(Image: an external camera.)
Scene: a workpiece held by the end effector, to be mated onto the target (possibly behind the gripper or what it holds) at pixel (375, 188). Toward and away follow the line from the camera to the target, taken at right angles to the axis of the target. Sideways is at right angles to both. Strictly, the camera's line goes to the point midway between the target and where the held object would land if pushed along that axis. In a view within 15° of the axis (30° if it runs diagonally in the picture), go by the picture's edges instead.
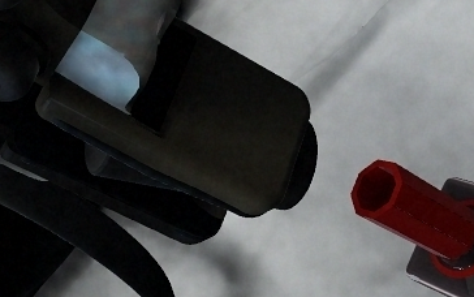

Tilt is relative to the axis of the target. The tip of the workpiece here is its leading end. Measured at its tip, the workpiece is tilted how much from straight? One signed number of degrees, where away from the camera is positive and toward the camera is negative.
-7°
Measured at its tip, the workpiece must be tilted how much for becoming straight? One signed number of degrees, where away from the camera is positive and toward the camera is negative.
+7°
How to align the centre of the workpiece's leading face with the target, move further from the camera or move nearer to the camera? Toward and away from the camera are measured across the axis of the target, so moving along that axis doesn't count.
further
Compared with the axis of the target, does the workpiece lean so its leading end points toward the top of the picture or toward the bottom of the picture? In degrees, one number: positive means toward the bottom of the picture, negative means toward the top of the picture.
-13
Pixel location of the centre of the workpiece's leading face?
[291, 163]
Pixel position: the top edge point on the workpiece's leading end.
[305, 117]
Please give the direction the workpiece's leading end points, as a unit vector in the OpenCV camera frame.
[0.85, 0.17, 0.49]
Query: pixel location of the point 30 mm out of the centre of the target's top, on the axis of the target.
[267, 128]
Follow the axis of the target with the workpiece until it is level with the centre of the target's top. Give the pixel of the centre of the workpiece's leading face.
[372, 206]
